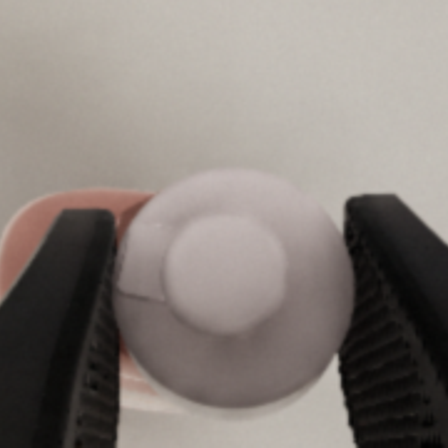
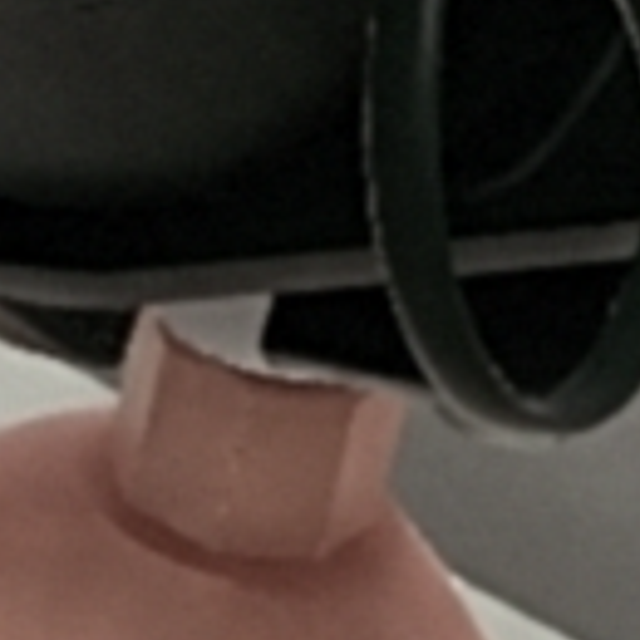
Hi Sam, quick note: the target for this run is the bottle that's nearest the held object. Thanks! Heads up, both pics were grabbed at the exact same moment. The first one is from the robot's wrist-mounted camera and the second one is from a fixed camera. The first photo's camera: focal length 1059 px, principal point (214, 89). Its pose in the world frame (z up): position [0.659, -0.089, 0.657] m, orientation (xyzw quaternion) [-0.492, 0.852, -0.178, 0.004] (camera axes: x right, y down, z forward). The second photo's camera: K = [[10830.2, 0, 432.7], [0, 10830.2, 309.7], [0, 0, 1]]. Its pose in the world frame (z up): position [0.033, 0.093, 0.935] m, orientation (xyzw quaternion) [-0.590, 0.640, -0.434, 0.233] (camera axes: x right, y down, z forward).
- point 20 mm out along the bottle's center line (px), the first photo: (216, 231)
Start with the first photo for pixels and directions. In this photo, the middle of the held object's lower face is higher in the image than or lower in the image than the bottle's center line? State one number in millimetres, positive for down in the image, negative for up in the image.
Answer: 6.3
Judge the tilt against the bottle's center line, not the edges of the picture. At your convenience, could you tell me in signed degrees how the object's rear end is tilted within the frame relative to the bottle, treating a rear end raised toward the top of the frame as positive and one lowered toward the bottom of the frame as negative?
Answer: +5°
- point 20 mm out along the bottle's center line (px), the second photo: (340, 92)
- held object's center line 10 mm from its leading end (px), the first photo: (232, 289)
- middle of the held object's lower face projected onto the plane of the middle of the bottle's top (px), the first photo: (222, 314)
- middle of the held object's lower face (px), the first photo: (231, 308)
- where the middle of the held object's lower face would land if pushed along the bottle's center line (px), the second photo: (305, 384)
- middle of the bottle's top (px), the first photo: (188, 261)
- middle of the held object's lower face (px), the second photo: (323, 314)
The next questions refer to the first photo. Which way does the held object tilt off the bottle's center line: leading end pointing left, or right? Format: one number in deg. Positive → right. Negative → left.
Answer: 10
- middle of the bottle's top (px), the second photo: (282, 325)
